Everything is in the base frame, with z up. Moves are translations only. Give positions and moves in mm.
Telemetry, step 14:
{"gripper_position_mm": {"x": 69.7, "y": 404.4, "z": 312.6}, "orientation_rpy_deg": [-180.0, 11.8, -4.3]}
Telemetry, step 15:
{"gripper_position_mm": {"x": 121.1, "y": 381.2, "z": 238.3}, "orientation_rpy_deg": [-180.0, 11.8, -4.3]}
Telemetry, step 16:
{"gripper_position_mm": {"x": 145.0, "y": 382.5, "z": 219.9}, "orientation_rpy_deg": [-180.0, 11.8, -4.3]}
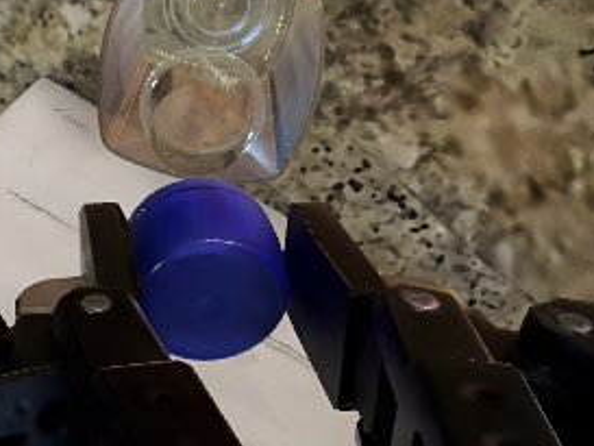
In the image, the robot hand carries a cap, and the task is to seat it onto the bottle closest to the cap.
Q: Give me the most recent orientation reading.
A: [-180.0, 11.8, -4.3]
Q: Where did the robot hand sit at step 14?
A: {"x": 69.7, "y": 404.4, "z": 312.6}
